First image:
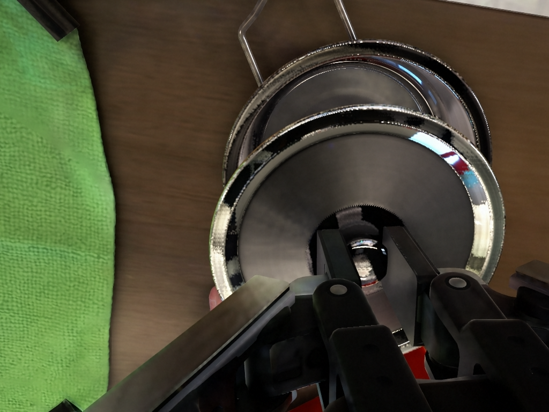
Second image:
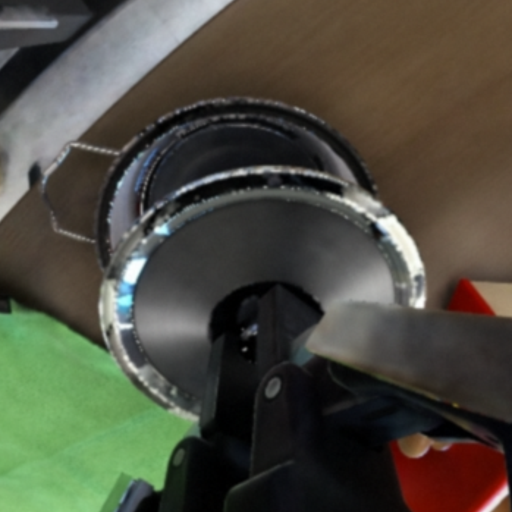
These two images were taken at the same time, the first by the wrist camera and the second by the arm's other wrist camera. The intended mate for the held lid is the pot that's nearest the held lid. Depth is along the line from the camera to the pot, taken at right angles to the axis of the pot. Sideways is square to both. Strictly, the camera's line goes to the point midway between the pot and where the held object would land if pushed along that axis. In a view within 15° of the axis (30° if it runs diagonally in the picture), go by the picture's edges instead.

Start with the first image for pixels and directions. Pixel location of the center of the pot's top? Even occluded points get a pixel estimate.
[358, 179]
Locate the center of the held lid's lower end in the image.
[356, 246]
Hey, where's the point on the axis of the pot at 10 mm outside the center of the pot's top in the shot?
[363, 191]
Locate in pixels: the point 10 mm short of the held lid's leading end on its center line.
[362, 262]
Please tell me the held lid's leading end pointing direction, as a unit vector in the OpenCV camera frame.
[-0.06, -0.43, 0.90]
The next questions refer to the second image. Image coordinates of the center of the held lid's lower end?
[266, 322]
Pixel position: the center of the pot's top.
[239, 247]
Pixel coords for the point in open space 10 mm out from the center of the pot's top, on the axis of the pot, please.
[240, 262]
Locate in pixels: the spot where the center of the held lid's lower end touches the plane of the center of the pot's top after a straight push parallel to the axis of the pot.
[260, 277]
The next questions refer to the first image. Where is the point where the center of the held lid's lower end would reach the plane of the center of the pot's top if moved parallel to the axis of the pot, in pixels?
[344, 212]
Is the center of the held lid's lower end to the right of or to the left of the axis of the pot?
Left
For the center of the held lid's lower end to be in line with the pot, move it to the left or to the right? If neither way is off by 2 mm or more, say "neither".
Right
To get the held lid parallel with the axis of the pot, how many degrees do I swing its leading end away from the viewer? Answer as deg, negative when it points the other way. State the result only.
0
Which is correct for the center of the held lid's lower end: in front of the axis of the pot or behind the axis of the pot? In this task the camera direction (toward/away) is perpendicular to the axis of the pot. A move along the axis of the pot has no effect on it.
Behind
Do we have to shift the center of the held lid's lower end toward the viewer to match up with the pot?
Yes
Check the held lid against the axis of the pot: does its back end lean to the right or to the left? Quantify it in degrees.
Right, 1 degree
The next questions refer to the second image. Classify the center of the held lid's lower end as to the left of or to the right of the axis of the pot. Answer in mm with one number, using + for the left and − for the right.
-6
